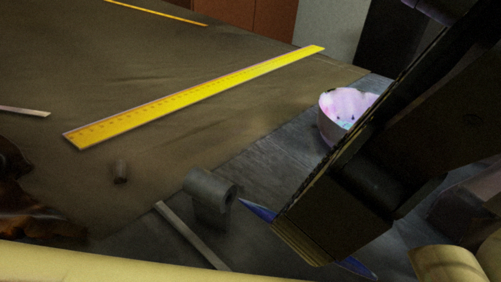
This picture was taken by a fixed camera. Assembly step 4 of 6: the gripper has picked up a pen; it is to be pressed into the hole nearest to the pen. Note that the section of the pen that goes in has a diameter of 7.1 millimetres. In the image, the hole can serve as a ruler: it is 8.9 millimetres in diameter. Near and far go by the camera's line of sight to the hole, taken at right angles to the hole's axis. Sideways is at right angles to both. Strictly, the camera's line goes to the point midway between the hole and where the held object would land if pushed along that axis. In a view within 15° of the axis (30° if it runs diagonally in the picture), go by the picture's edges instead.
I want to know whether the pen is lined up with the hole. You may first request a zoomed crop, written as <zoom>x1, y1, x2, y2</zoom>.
<zoom>200, 160, 300, 260</zoom>
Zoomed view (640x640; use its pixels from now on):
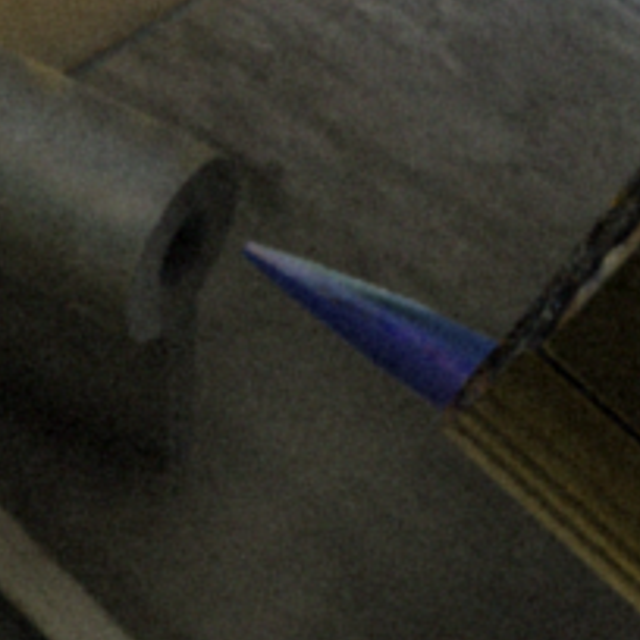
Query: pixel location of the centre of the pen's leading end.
[245, 248]
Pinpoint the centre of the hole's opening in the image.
[184, 248]
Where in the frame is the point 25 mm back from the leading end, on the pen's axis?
[464, 374]
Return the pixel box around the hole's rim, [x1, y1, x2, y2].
[159, 207, 209, 289]
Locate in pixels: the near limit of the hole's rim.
[170, 241]
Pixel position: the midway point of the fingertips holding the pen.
[612, 443]
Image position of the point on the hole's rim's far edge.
[198, 255]
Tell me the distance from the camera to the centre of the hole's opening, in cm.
18.3 cm
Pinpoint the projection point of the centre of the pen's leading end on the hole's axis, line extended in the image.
[238, 276]
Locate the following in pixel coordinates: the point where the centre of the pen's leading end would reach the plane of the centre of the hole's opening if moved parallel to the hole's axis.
[191, 220]
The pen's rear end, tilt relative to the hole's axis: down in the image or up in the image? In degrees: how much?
Down, 3 degrees
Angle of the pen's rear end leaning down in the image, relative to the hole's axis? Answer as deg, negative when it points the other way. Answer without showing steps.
3
